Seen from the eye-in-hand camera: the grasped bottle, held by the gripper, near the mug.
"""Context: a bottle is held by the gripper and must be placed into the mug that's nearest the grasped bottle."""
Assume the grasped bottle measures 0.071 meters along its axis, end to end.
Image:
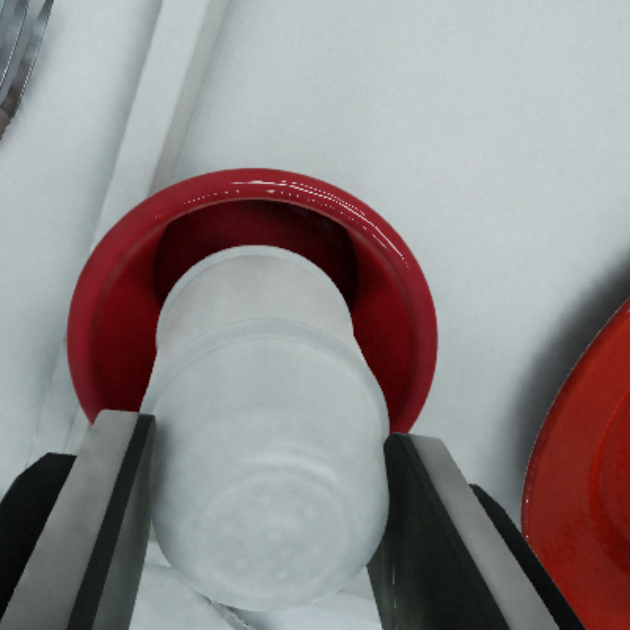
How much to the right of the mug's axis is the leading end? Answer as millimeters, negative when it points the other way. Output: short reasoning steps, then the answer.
Leading end at (255, 343), mug at (253, 366)
Gap along the axis ≈ 3.0 mm
Pushed straight in, it lands at (255, 338)
Its miss has a component of 3.0 px to the right
Scale that way ≈ 4.11 px/mm
Offset = 3.0 / 4.11 = 0.7 mm
Answer: 0.7
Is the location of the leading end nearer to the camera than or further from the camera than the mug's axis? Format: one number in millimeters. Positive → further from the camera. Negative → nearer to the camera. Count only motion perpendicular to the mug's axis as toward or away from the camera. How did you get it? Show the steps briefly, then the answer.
Leading end at (255, 343), mug at (253, 366)
Gap along the axis ≈ 3.0 mm
Pushed straight in, it lands at (255, 338)
Its miss has a component of 27.8 px nearer to the camera
Scale that way ≈ 3.77 px/mm
Offset = 27.8 / 3.77 = 7.4 mm
Answer: -7.4
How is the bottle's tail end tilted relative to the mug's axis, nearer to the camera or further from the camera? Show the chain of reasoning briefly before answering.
Leading end at (255, 343)
50 mm back along its center line: (265, 449)
If it were straight, that would be at (261, 468)
The difference has a component of 18.3 px nearer to the camera
At about 5.46 px/mm, that's 18.3 / 5.46 = 3.4 mm
Its tail end leans asin(3.4 / 50) = 4° that way, so its leading end points further from the camera
Answer: Nearer
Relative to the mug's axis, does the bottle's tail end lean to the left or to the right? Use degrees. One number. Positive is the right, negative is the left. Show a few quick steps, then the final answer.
Leading end at (255, 343)
50 mm back along its center line: (265, 449)
If it were straight, that would be at (261, 468)
The difference has a component of 5.1 px to the right
At about 6.59 px/mm, that's 5.1 / 6.59 = 0.8 mm
Its tail end leans asin(0.8 / 50) = 1° that way, so its leading end points to the left
Answer: 1
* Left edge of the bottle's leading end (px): (158, 347)
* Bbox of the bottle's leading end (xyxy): [158, 244, 351, 429]
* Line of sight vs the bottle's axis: 19°
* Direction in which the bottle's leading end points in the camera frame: [-0.07, -0.39, 0.92]
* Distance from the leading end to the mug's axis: 7.4 mm
